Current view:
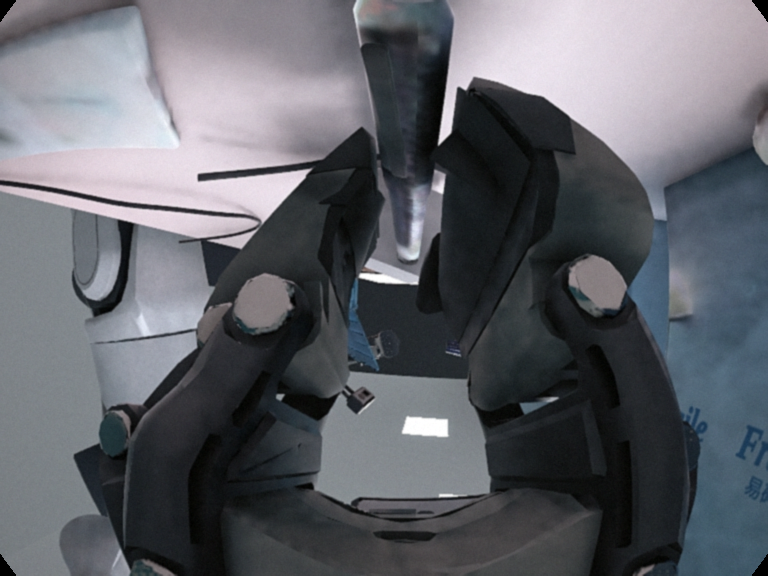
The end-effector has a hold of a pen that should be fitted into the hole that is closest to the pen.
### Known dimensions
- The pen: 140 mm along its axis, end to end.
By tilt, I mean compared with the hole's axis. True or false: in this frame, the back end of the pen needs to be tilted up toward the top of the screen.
False
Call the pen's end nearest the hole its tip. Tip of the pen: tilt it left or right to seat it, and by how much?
Left by 12°
